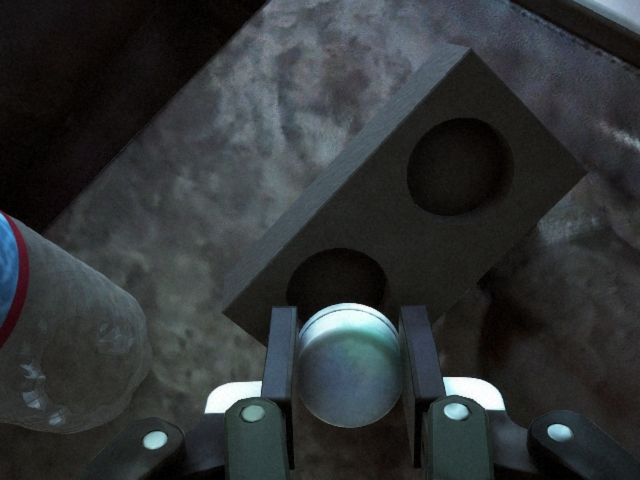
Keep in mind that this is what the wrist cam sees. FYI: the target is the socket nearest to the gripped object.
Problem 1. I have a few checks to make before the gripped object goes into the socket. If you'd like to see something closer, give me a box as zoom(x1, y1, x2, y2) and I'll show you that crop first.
zoom(210, 220, 450, 460)
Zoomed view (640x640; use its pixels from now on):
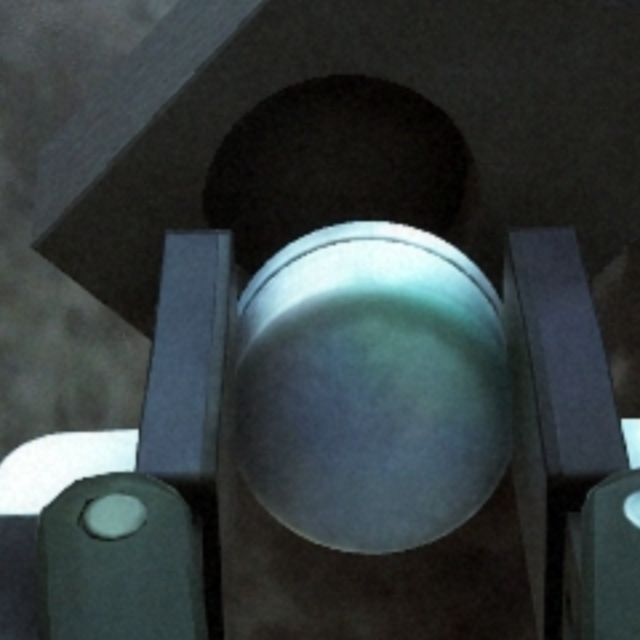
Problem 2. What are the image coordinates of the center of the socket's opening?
(342, 207)
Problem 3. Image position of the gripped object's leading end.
(369, 358)
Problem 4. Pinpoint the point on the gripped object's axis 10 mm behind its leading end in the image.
(373, 397)
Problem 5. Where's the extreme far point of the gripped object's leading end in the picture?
(405, 487)
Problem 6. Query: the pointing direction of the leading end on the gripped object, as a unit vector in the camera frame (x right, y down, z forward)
[0.00, -0.21, 0.98]
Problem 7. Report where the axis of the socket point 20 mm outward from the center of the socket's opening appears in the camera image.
(366, 289)
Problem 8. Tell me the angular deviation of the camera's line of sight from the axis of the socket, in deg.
24
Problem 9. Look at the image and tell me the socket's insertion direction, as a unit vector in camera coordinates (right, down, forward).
[-0.09, -0.31, 0.95]
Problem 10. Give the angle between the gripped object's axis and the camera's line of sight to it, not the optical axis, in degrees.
22
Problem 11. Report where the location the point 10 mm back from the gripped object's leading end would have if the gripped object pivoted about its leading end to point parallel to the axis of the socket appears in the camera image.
(383, 407)
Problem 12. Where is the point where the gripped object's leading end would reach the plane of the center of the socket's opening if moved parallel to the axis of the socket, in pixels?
(352, 297)
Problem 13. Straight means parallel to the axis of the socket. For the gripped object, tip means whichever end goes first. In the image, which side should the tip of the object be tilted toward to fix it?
Left
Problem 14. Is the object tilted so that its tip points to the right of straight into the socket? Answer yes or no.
yes
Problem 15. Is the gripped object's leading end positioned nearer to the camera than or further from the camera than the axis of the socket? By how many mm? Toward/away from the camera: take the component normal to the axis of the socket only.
10.4 mm further
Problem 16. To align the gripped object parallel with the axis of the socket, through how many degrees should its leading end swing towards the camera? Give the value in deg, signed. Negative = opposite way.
7
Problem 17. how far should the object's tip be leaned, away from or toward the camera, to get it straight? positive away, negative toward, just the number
-7°
